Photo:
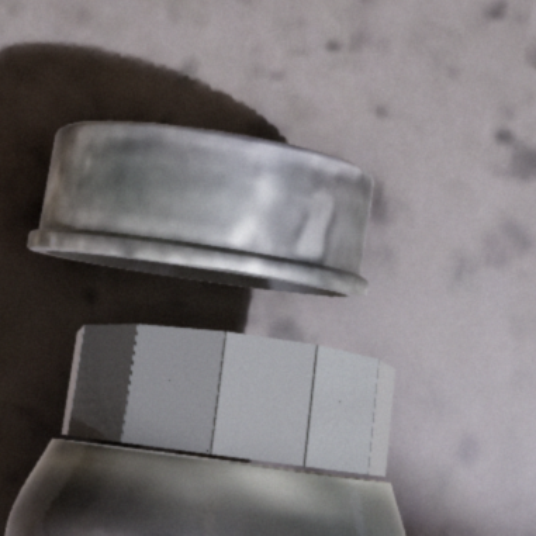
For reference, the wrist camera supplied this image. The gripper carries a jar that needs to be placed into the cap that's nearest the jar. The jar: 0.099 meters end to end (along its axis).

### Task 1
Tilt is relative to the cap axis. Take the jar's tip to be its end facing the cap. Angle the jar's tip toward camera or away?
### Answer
toward
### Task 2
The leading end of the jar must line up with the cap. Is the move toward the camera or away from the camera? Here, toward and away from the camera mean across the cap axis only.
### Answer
Away
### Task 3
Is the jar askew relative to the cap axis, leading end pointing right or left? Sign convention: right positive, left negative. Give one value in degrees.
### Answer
-1
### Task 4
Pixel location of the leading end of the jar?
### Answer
(234, 351)
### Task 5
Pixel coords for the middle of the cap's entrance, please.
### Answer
(197, 272)
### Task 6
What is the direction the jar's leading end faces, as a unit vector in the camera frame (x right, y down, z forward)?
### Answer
[0.12, -0.97, 0.22]
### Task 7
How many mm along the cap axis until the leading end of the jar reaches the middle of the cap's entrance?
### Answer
9.1 mm
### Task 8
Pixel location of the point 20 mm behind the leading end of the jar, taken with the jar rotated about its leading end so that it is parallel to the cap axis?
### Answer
(210, 527)
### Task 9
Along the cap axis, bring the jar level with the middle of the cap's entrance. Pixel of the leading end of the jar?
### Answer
(245, 273)
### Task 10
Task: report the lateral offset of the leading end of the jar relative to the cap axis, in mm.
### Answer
12.4 mm
